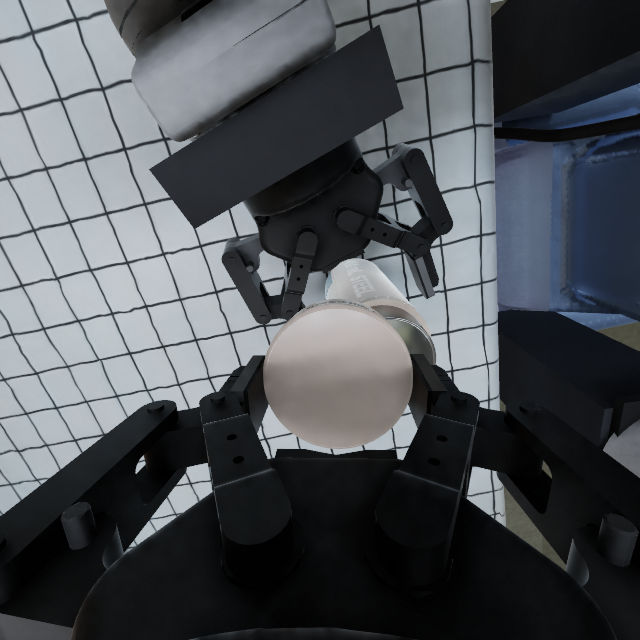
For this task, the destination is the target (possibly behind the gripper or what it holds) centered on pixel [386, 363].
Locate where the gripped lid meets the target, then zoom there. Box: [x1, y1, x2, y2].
[160, 220, 470, 530]
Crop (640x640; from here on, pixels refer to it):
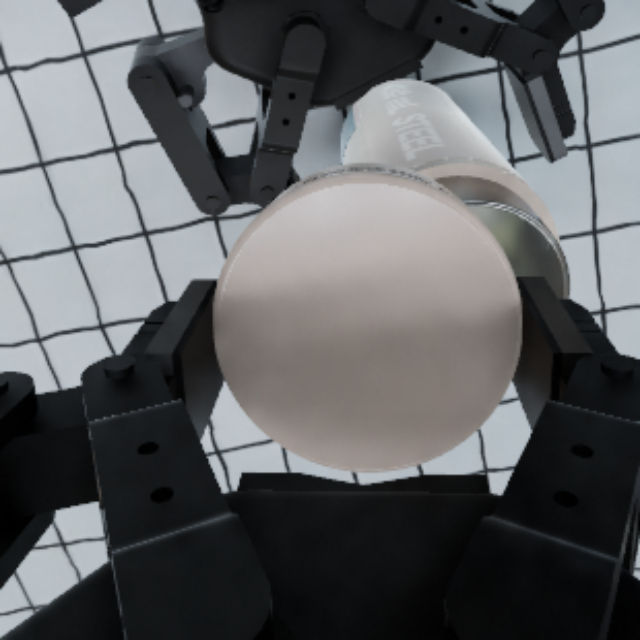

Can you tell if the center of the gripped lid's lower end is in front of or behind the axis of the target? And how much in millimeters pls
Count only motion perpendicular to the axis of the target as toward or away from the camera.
16.3 mm in front

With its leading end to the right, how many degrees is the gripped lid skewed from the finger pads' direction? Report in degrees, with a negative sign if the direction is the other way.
0

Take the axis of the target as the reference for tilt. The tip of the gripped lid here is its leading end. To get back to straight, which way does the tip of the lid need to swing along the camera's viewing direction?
Toward the camera

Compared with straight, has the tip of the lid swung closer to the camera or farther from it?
farther

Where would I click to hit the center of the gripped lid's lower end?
[366, 293]

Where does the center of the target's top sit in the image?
[467, 297]

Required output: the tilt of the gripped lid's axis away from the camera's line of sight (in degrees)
15

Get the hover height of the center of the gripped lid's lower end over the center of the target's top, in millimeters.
15.7

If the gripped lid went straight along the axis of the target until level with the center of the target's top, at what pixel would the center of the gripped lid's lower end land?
[363, 266]

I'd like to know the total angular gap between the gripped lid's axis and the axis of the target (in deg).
12
